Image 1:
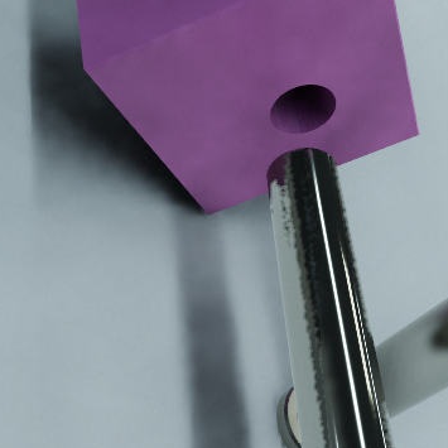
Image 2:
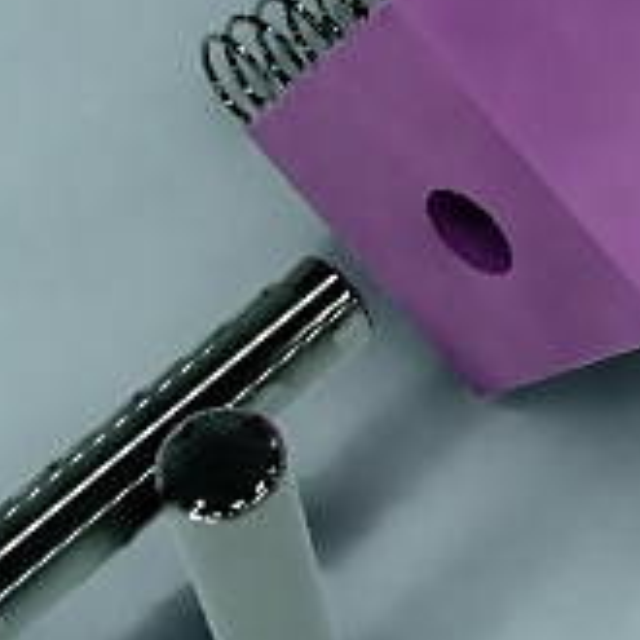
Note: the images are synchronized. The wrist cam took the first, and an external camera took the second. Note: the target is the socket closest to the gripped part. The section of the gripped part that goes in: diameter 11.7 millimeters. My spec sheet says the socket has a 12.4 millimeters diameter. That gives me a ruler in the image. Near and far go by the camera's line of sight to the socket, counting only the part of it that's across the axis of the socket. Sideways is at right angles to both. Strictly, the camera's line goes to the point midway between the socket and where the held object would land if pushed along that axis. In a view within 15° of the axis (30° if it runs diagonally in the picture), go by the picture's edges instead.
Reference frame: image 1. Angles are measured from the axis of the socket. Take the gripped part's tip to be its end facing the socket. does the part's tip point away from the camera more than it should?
yes
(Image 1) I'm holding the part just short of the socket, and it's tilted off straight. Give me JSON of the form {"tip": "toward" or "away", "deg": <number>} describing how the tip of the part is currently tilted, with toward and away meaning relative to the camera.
{"tip": "away", "deg": 3}
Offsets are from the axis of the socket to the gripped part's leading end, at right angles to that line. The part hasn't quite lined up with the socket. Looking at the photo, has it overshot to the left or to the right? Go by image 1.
It has overshot to the left.
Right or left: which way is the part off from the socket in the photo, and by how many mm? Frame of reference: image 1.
Left, 3.3 mm
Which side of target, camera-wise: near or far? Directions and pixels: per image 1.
Near.
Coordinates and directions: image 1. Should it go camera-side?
No.
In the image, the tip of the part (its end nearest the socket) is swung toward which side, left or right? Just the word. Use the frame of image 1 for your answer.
right
